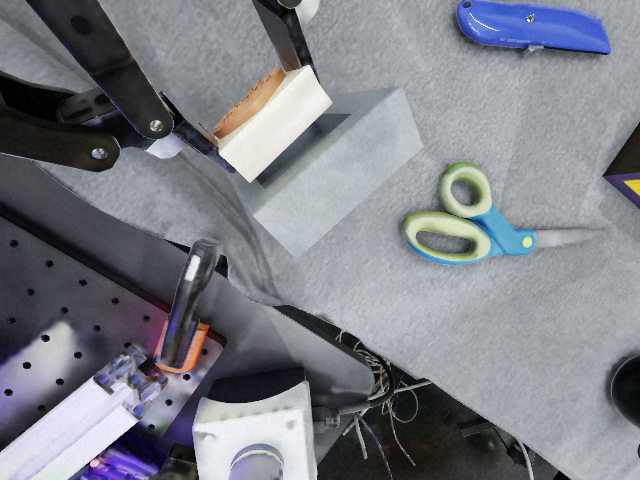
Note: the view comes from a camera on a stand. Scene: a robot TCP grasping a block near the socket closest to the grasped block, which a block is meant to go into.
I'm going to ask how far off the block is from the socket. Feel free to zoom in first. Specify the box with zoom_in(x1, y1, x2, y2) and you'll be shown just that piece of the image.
zoom_in(190, 70, 380, 260)
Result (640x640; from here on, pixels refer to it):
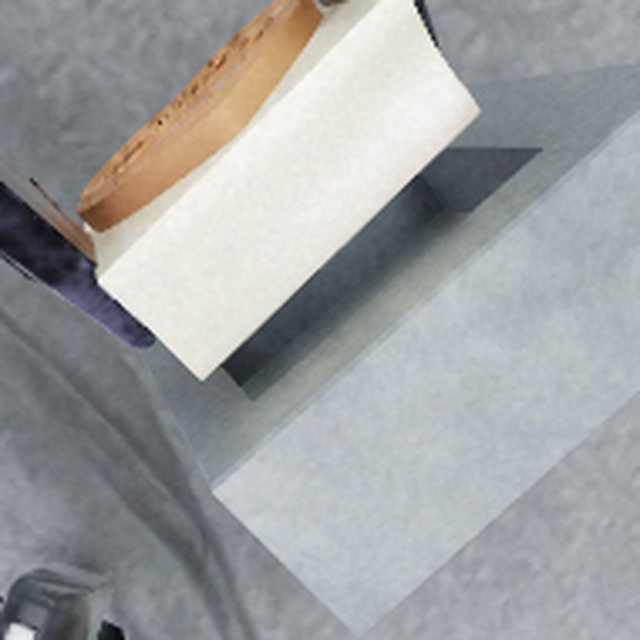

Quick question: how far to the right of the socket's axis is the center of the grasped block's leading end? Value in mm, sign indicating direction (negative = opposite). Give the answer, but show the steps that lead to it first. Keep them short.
Leading end at (296, 223), socket at (341, 253)
Gap along the axis ≈ 7.1 mm
Pushed straight in, it lands at (324, 261)
Its miss has a component of 18.9 px to the left
Scale that way ≈ 6.3 px/mm
Offset = 18.9 / 6.3 = 3.0 mm
Answer: -3.0

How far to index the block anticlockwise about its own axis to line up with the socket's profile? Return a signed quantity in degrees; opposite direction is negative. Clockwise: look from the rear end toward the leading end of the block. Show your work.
Across its leading end, its midline runs from (179, 337) to (415, 107)
Matched to the socket, that would run from (180, 339) to (412, 107)
So it's rolled about 3° clockwise
Answer: 3

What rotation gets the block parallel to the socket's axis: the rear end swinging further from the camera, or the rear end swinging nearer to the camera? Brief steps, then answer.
If it were straight, the block would be seen about 78° from end-on
It's seen about 76° from end-on
Its rear end leans 78 - 76 = 2° nearer to the camera, so its leading end points further from the camera
Answer: further

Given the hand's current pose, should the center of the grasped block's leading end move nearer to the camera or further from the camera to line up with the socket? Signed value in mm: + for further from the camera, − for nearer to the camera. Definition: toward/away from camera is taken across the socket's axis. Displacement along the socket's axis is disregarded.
-2.6
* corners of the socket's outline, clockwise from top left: (191, 331), (405, 146), (545, 147), (252, 402)
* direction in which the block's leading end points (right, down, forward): [0.58, 0.57, 0.59]
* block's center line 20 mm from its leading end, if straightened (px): (208, 104)
